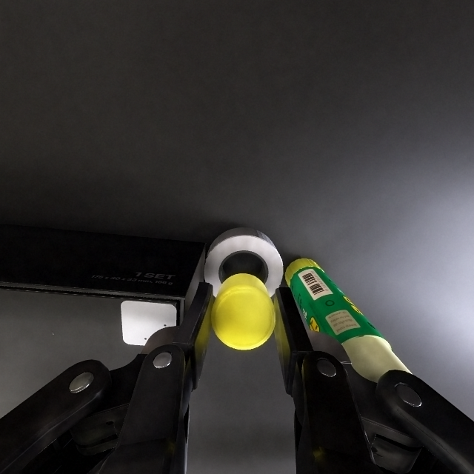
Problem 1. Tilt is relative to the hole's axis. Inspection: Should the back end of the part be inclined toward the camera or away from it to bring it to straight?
The back end should be inclined 18° away from the camera.
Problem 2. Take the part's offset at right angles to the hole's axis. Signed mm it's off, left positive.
1.9 mm
